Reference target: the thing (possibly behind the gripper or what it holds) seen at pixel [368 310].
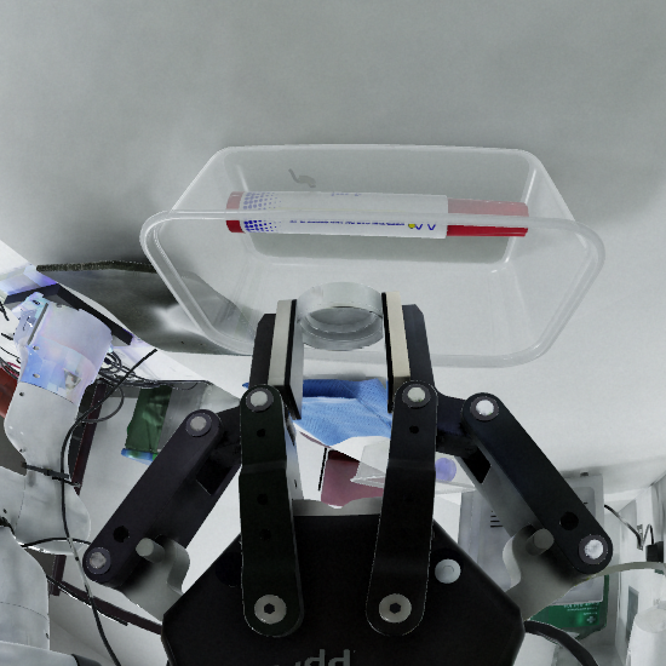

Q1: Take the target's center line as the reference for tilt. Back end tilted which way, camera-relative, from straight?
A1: Toward the camera.
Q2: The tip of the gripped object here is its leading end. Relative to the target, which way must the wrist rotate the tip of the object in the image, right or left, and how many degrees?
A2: Right, 7 degrees
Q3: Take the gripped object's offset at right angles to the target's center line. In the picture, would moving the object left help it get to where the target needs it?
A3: No
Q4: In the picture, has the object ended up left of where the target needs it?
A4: Yes
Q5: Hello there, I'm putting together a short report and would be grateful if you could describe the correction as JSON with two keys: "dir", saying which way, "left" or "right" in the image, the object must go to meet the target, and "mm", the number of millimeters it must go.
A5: {"dir": "right", "mm": 11}
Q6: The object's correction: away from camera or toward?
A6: Away from the camera.
